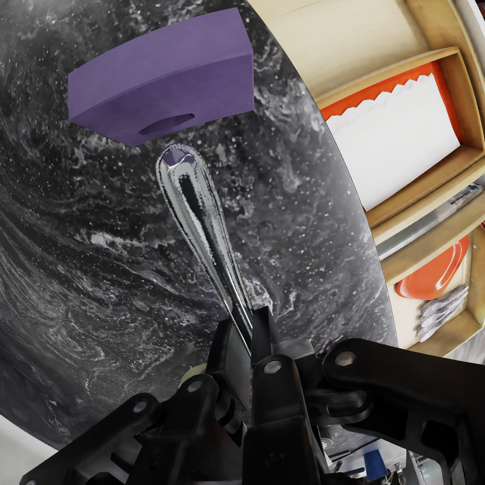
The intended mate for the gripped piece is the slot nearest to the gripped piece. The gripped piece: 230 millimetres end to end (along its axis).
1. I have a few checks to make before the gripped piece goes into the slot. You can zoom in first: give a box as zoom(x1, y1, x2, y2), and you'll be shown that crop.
zoom(20, 60, 310, 350)
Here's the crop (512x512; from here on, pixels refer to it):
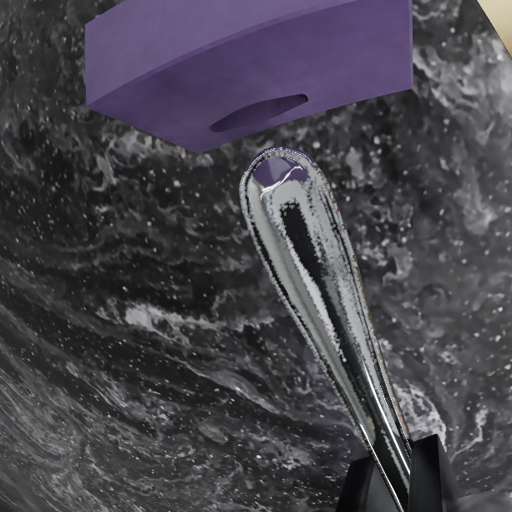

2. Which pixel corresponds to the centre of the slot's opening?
(257, 113)

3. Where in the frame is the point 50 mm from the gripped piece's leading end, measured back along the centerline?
(351, 358)

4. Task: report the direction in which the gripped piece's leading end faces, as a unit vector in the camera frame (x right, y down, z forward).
[-0.38, -0.91, -0.16]

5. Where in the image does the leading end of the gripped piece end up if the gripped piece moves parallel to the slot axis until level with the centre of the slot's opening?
(260, 122)

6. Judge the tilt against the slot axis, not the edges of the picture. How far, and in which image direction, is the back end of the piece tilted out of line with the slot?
8.7° to the right

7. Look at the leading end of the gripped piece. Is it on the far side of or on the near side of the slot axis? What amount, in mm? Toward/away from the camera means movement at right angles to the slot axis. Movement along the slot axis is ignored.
Far side, 6 mm
